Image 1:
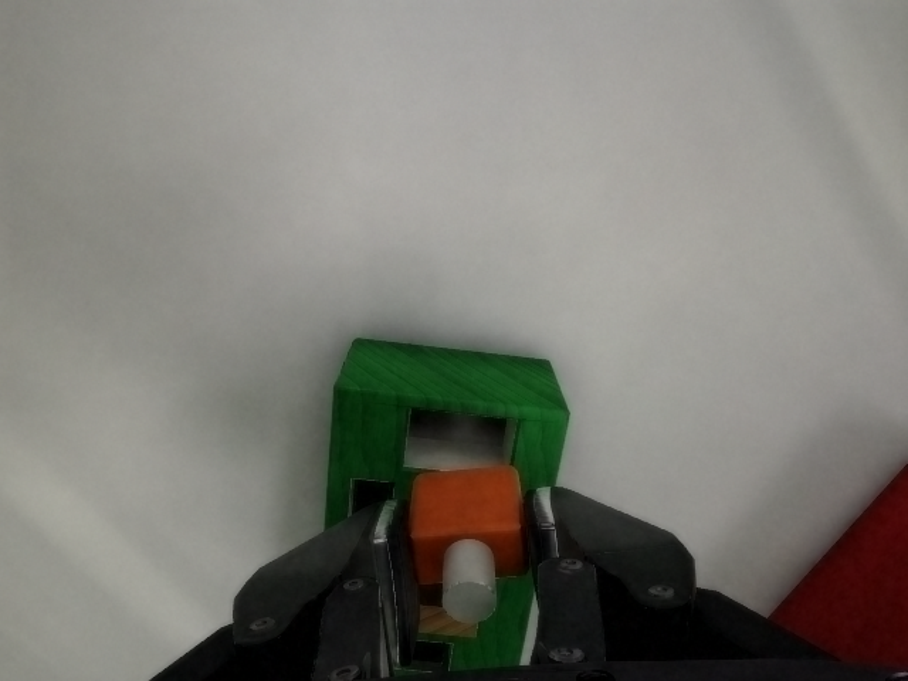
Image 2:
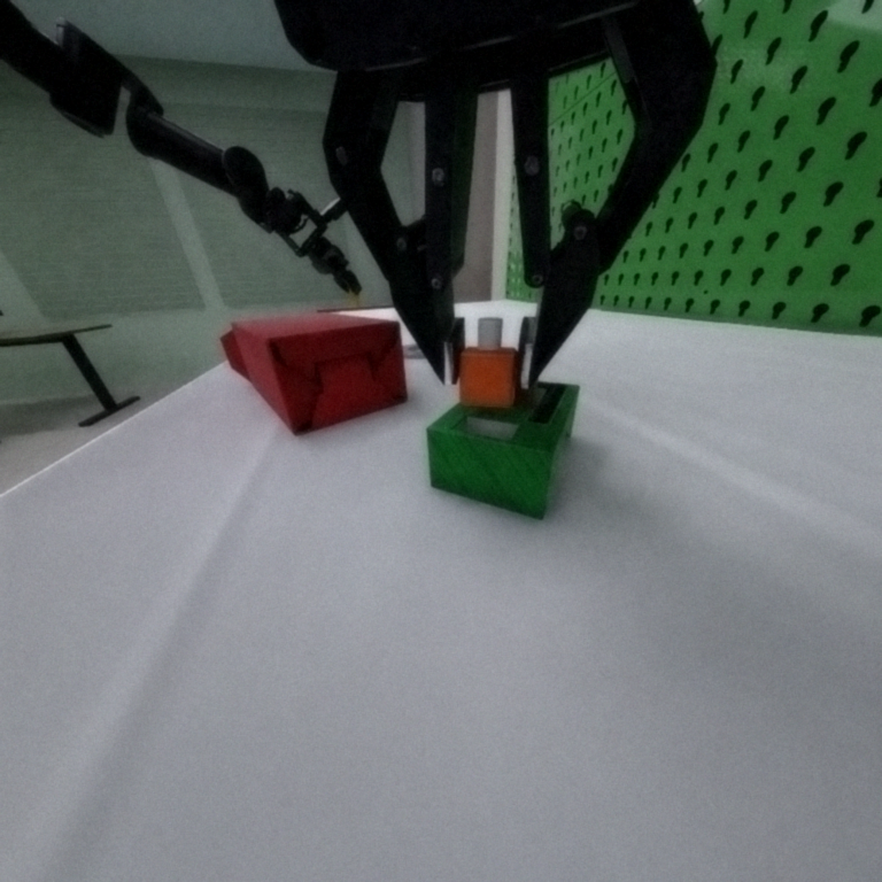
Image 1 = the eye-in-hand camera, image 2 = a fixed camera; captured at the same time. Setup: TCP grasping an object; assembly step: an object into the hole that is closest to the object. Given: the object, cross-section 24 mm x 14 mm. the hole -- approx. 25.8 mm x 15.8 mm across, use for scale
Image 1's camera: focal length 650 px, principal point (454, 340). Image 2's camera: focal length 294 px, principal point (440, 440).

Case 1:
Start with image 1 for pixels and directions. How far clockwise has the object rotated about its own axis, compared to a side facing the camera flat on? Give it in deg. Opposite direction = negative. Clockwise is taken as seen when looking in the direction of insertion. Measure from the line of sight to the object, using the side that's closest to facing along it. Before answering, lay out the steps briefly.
Across its leading end, its midline runs from (418, 495) to (516, 486)
Square to the camera, that would run from (418, 491) to (517, 490)
So it's rolled about 5° counterclockwise
So: -5
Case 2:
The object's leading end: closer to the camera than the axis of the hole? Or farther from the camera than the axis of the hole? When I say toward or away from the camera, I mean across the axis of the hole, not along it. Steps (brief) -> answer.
Image 1: leading end at (467, 490), hole at (459, 444)
Image 2: leading end at (486, 402), hole at (486, 426)
Let g be the gap along the axis, d the offset away from image 1's camera, and s the offset to the right in image 1
s ≈ 1.6 mm
In image 1 it looks 10.6 mm out along the axis: 0.48 g + 0.88 d - 0.01 s = 10.6
In image 2 it looks 11.2 mm out along the axis: 0.9 g + 0.43 d + 0.09 s = 11.2
Solving: g = 8.8 mm, d = 7.3 mm
So: Farther
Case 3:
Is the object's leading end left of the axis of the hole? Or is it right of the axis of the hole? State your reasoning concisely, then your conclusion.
Leading end at (467, 490), hole at (459, 444)
Gap along the axis ≈ 8.8 mm
Pushed straight in, it lands at (466, 471)
Its miss has a component of 6.5 px right
Scale that way ≈ 4.1 px/mm
Offset = 6.5 / 4.1 = 1.6 mm
So: Right
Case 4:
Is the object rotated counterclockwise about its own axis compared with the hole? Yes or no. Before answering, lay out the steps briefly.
Across its leading end, its midline runs from (418, 495) to (516, 486)
Matched to the hole, that would run from (418, 485) to (516, 496)
So it's rolled about 14° counterclockwise
So: Yes
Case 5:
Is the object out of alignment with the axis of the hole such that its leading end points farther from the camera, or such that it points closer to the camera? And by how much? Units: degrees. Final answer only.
1° closer
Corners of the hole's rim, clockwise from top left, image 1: (408, 408), (519, 420), (508, 480), (401, 468)
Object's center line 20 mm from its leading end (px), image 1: (468, 546)
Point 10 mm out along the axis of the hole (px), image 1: (460, 466)
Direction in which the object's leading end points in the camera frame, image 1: [0.01, -0.35, 0.94]
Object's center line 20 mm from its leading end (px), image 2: (488, 358)
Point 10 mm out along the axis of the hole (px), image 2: (486, 405)
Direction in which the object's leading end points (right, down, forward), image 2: [0.03, 0.88, 0.47]
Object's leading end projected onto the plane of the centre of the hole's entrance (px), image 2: (486, 419)
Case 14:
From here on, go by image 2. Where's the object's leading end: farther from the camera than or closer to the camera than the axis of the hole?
Farther
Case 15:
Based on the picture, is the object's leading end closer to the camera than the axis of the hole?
No
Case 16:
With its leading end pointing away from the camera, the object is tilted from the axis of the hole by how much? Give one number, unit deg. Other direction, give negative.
-1
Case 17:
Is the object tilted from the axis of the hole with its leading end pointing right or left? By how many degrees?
1° left
